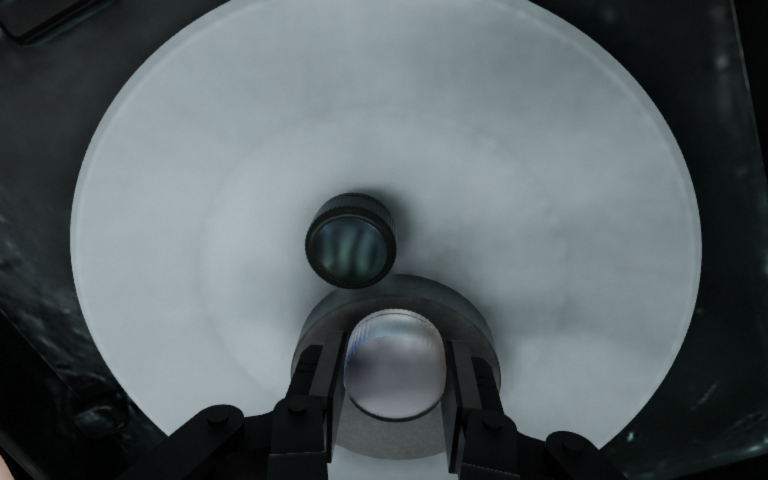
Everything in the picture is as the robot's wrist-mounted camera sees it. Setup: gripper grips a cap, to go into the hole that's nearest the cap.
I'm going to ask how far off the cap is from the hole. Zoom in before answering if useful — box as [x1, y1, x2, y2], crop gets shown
[250, 170, 560, 480]
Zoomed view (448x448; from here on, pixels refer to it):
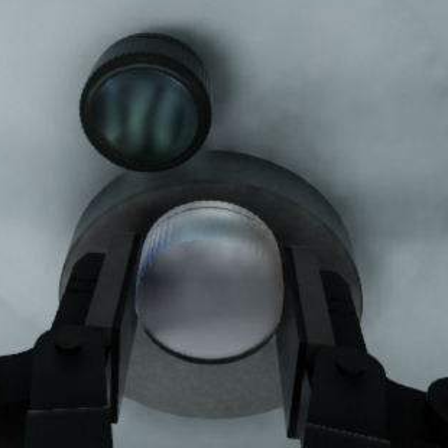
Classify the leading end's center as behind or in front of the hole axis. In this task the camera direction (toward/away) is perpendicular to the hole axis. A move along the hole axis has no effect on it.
In front
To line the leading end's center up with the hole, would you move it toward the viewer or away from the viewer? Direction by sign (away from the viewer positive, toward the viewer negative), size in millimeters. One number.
+19
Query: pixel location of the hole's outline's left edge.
(138, 307)
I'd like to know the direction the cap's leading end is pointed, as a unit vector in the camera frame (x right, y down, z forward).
[0.05, -0.43, 0.90]
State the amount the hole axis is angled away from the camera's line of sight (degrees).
41°
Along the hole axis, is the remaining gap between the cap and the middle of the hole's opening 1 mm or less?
No
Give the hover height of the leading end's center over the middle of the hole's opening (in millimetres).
3 mm
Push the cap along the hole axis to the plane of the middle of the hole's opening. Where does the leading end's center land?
(210, 249)
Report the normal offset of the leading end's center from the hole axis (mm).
19 mm
